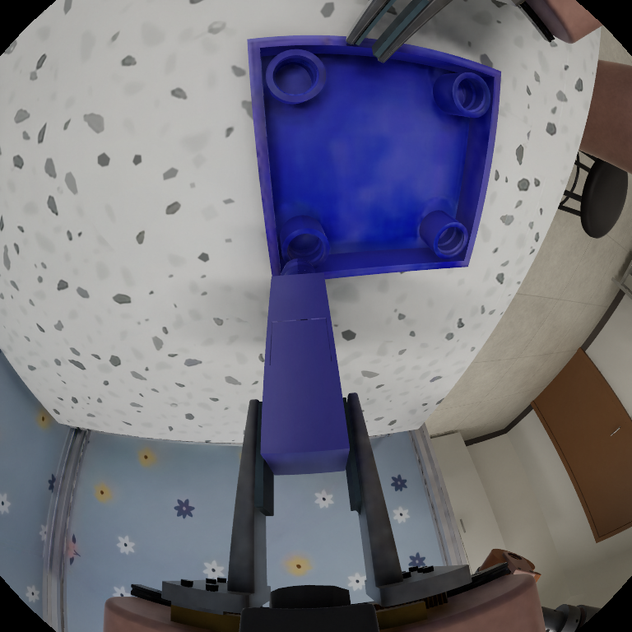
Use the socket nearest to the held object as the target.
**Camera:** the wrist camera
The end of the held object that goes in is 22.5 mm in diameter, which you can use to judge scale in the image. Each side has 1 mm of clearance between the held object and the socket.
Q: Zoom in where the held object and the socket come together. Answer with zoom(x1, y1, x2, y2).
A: zoom(200, 180, 380, 360)
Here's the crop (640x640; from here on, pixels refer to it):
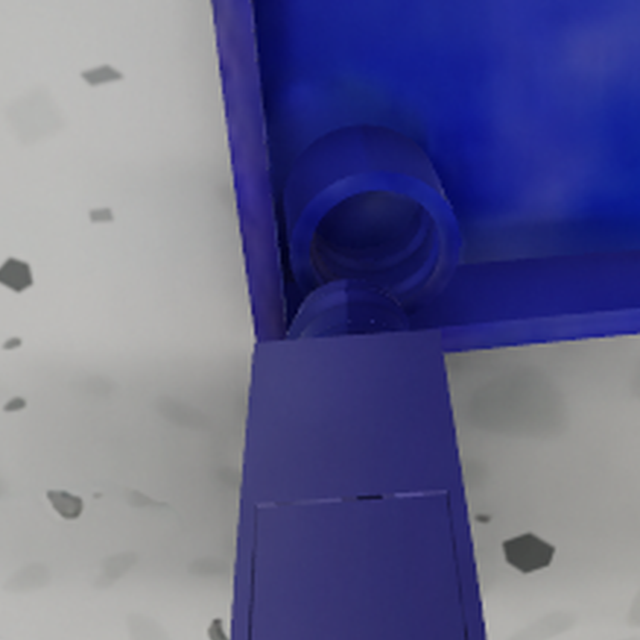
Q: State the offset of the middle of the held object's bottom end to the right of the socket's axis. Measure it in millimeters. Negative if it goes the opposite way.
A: -7.7
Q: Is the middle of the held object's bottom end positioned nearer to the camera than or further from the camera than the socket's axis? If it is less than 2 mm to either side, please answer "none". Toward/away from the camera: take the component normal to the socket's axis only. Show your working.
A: Leading end at [350, 323], socket at [375, 250]
Gap along the axis ≈ 7.6 mm
Pushed straight in, it lands at [346, 303]
Its miss has a component of 44.9 px further from the camera
Scale that way ≈ 4.54 px/mm
Offset = 44.9 / 4.54 = 9.9 mm
Final answer: Further
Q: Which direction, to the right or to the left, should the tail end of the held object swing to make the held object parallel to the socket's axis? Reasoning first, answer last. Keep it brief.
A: Leading end at [350, 323]
50 mm back along its center line: [357, 511]
If it were straight, that would be at [384, 498]
The difference has a component of 29.6 px to the left
At about 6.68 px/mm, that's 29.6 / 6.68 = 4.4 mm
Its tail end leans asin(4.4 / 50) = 5° that way, so its leading end points to the right
Final answer: Right
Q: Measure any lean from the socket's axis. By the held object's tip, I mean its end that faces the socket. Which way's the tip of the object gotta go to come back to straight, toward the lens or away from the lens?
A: Away
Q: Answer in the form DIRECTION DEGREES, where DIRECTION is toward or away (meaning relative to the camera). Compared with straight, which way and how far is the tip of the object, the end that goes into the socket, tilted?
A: toward 2
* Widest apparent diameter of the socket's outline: 132 px
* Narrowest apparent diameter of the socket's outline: 116 px
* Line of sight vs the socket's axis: 28°
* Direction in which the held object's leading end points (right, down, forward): [-0.07, -0.68, 0.73]
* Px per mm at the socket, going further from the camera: 4.6
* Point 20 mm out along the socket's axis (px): [389, 303]
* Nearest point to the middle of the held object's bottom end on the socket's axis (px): [380, 269]
